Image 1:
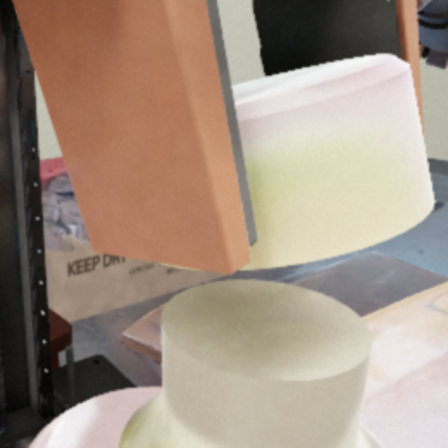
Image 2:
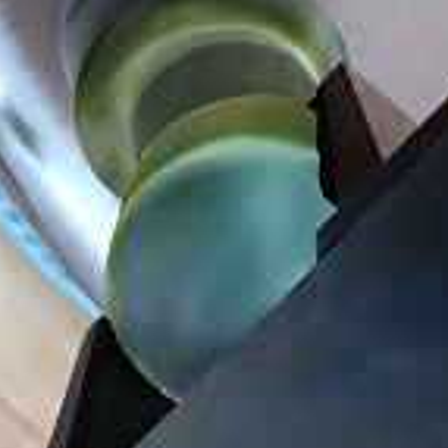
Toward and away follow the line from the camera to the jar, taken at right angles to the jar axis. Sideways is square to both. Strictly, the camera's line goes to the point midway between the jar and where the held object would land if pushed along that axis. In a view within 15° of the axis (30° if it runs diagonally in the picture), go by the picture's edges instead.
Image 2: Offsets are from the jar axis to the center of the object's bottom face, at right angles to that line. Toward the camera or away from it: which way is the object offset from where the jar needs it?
Away

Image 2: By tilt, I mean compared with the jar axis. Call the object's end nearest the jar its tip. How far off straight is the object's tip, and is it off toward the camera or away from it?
8°, away from the camera

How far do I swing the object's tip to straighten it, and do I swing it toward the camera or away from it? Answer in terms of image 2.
8°, toward the camera

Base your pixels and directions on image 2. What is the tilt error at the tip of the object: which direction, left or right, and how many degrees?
Right, 12°

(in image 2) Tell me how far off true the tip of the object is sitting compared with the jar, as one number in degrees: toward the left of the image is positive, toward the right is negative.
-12°

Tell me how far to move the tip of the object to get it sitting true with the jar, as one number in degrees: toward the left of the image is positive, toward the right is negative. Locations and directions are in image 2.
12°
